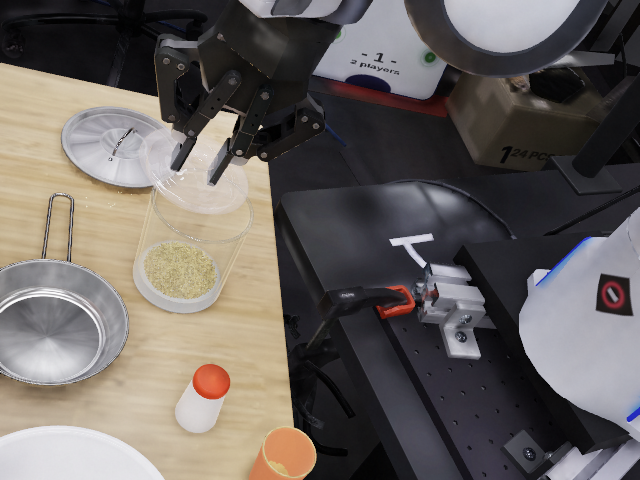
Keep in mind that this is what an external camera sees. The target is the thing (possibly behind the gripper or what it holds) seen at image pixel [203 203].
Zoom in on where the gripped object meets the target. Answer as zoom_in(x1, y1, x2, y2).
zoom_in(20, 80, 270, 330)
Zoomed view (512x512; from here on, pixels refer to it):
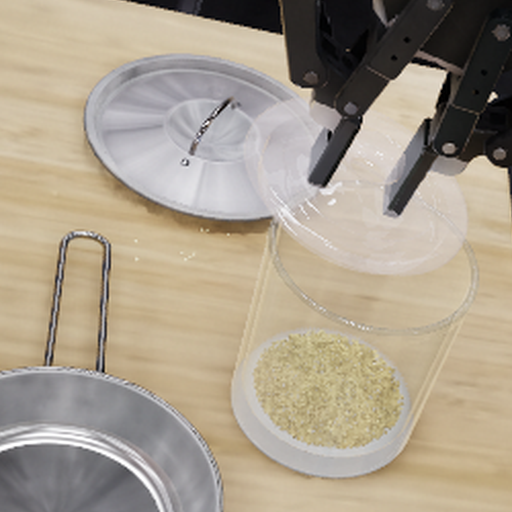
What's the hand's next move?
Tilt the gripped object's upper end 9° left and 2° towards the camera, pivoting on its leading end. Shift the gripped object 16.8 mm right and 2.7 mm towards the camera. Then slide it straight in.
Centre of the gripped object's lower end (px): [348, 203]
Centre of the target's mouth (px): [376, 253]
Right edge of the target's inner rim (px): [472, 286]
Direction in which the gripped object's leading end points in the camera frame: [-0.49, 0.63, 0.60]
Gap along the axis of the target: 17.8 mm
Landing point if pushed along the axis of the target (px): [337, 235]
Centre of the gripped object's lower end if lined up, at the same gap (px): [387, 222]
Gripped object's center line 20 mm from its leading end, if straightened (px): [360, 166]
